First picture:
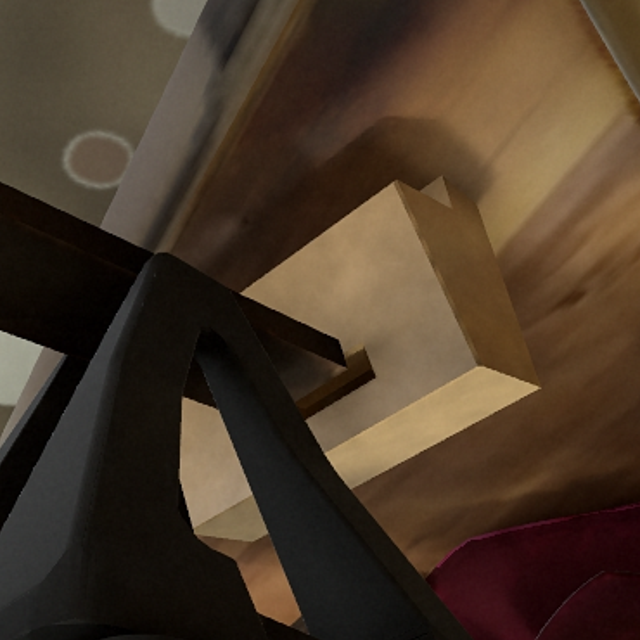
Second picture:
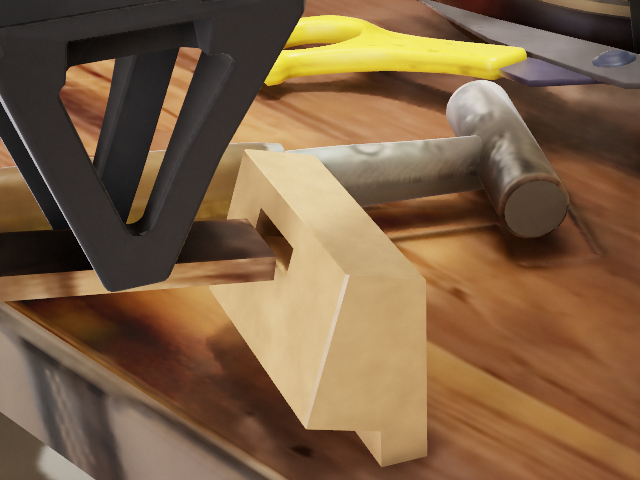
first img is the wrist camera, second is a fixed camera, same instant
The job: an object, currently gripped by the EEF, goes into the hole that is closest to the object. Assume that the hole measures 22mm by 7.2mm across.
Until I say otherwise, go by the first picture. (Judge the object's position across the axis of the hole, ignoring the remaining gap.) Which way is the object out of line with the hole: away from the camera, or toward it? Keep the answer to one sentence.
It is out of line away from the camera.

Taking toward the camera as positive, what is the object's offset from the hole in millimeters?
-2.1 mm

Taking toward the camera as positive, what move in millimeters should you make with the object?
2.1 mm

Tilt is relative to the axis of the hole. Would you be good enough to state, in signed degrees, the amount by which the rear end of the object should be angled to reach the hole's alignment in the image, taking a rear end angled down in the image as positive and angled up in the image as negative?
+5°

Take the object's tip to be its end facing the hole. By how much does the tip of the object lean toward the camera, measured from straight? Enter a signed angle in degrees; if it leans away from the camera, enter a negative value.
6°

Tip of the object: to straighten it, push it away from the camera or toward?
Away

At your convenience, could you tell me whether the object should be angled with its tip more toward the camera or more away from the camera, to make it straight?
Away
